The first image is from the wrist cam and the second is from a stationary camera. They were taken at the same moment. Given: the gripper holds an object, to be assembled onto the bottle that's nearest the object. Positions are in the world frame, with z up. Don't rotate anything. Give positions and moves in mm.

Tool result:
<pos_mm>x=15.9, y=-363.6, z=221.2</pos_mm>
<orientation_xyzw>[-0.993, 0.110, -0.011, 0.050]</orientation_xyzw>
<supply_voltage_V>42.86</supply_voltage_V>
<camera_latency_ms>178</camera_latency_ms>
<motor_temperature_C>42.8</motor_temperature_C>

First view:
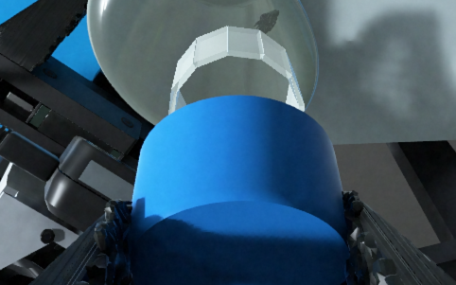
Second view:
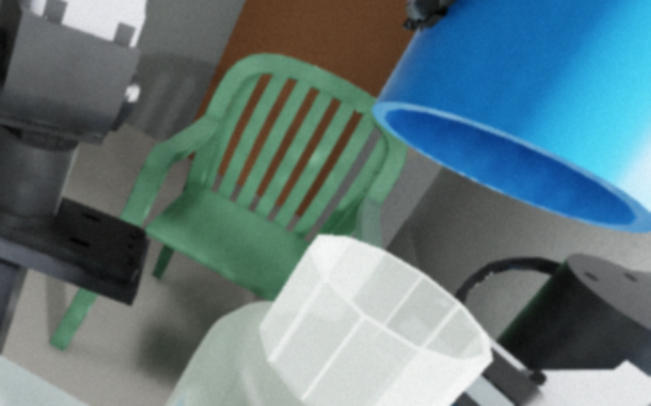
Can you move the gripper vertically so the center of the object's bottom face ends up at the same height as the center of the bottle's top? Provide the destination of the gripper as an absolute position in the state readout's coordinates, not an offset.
x=15.9, y=-363.6, z=197.6

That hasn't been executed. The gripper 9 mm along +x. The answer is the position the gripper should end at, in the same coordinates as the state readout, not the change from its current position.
x=24.9, y=-363.6, z=221.2
